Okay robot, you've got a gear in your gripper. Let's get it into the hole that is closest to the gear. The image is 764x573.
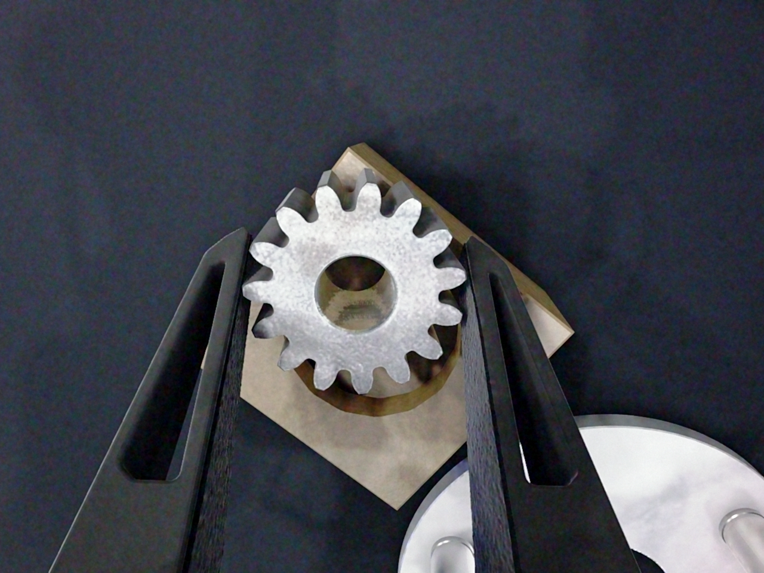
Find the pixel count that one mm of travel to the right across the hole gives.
4.0

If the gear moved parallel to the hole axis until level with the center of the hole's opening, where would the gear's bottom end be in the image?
(357, 256)

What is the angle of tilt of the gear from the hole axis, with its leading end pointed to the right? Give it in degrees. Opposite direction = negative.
-7

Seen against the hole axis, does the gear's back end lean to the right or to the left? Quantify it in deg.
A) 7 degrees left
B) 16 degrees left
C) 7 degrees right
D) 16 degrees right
C

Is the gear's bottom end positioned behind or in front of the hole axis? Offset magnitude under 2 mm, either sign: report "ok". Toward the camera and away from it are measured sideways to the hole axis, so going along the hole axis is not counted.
in front

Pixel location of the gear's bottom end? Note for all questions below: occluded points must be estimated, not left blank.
(354, 260)

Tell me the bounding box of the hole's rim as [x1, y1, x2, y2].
[283, 249, 461, 415]

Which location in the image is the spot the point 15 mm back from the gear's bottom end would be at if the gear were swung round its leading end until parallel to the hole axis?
(346, 277)

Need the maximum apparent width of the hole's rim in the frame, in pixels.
178

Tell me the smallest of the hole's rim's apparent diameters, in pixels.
165

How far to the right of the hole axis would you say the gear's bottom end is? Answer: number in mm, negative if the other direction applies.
-9.6

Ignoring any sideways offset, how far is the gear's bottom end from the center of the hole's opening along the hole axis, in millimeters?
4.4 mm

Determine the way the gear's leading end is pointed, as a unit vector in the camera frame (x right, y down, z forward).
[-0.05, -0.30, 0.95]

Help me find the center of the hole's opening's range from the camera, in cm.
13.9 cm

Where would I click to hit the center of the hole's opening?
(371, 336)
